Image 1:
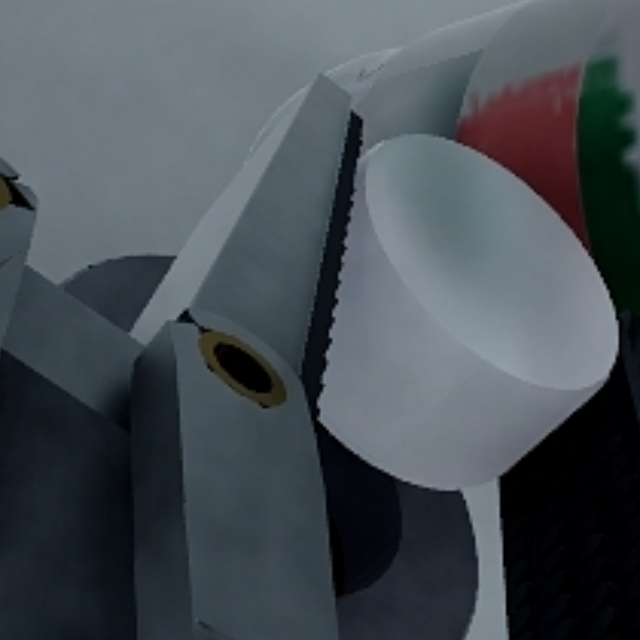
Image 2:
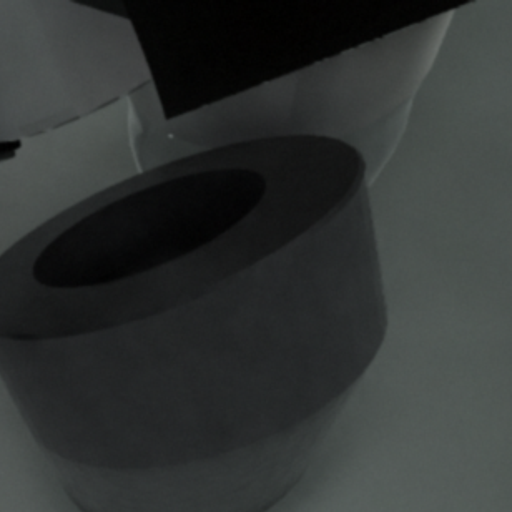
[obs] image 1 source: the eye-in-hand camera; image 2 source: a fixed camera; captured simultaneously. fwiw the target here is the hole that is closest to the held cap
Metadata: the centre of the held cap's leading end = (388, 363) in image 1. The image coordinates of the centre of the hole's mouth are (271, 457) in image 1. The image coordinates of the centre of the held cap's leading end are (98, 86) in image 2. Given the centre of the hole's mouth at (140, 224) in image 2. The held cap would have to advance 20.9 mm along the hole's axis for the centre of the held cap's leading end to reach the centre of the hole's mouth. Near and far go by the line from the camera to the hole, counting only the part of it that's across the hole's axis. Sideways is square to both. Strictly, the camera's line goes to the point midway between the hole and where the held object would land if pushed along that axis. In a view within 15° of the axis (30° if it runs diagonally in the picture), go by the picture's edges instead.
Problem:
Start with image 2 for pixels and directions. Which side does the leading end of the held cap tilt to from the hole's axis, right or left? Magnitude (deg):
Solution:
1° right
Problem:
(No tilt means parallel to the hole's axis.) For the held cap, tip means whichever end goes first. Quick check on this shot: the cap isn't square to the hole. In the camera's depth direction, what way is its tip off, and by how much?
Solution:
Away from the camera, 3°
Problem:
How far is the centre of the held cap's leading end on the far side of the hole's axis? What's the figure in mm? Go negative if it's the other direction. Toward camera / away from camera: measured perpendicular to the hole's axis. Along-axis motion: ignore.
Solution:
-2.8
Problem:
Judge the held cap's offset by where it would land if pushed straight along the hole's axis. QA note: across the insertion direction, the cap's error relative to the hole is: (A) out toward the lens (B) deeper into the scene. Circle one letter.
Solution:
A
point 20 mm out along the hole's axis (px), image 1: (376, 348)
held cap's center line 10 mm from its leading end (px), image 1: (445, 307)
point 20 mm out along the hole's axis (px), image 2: (94, 93)
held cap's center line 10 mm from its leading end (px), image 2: (69, 5)
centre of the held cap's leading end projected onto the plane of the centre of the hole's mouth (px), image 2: (147, 228)
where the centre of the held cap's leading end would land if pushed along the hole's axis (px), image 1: (276, 478)
